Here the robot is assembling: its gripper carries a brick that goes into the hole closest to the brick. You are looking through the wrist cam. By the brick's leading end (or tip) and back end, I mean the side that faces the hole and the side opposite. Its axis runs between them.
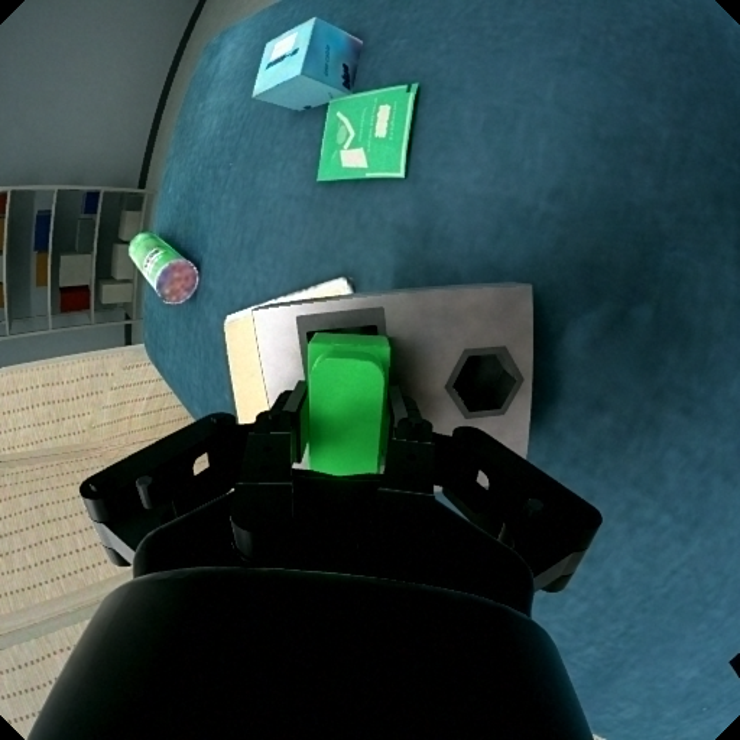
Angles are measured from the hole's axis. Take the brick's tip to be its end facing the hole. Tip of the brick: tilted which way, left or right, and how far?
4.1° to the left
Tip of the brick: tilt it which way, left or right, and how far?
4.1° to the right
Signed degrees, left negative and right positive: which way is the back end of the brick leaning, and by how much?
+4.1°
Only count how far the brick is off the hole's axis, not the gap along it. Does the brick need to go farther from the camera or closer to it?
Closer to the camera, by 1.8 mm.
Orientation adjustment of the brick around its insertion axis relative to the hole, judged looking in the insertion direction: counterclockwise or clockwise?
counterclockwise
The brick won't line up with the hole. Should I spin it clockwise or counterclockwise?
Spin it 9.4° counterclockwise.
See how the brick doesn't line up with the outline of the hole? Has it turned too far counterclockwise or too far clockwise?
clockwise
